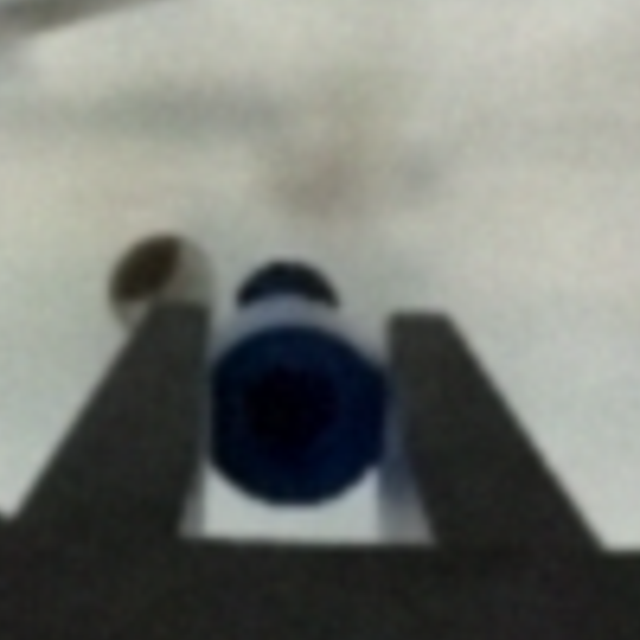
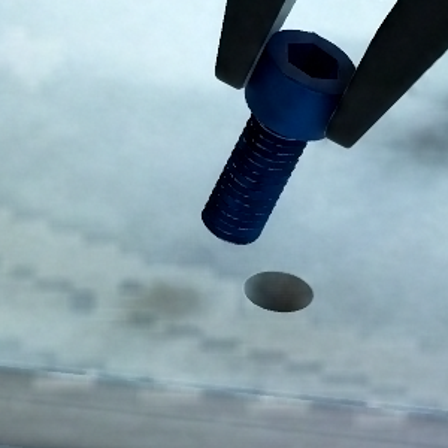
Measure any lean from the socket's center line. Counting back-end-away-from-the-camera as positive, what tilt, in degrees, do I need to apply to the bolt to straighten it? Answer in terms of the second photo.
4 degrees
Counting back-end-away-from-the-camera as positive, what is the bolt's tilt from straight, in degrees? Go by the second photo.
-4 degrees
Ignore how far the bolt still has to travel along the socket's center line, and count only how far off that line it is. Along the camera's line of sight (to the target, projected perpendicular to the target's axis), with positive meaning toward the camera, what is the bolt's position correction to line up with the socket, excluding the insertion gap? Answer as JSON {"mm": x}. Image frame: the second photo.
{"mm": 2}
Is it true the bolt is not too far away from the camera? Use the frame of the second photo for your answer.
No
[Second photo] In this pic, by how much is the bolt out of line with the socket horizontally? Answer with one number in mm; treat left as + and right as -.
+8 mm
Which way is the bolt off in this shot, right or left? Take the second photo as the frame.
It's off to the left.
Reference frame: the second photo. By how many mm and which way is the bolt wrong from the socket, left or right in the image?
8 mm left
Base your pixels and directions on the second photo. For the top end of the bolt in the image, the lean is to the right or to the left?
right
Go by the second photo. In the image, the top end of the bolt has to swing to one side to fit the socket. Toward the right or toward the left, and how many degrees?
Toward the left, 15°
